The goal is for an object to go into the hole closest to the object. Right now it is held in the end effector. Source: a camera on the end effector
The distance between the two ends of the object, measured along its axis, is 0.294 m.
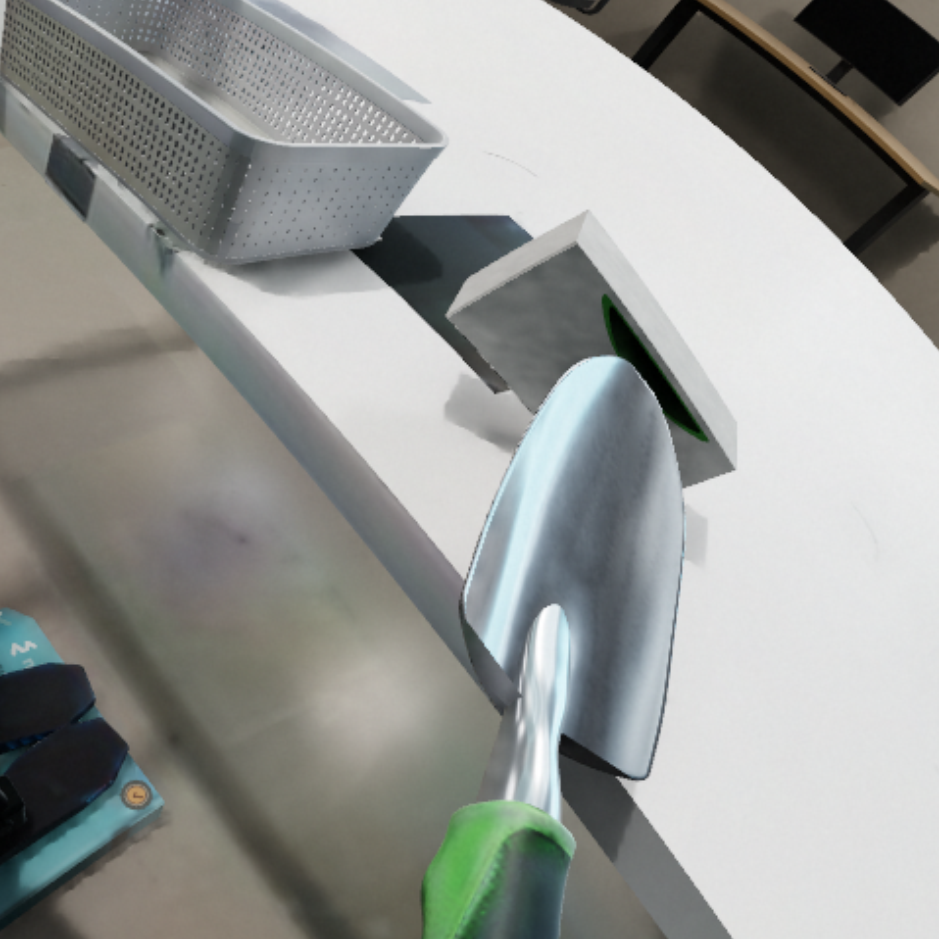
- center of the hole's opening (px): [647, 375]
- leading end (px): [641, 377]
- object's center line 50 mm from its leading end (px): [610, 479]
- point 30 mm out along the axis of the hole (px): [640, 421]
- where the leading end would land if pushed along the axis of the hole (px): [644, 360]
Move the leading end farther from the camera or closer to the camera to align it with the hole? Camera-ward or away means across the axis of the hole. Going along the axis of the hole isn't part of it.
farther
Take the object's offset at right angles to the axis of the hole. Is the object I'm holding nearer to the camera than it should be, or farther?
It's nearer than it should be.
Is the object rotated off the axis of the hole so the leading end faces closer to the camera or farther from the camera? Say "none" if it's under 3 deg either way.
closer
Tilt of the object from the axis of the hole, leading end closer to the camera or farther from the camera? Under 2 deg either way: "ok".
closer
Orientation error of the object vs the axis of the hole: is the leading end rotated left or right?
right
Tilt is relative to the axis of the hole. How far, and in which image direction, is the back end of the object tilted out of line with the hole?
5° to the left
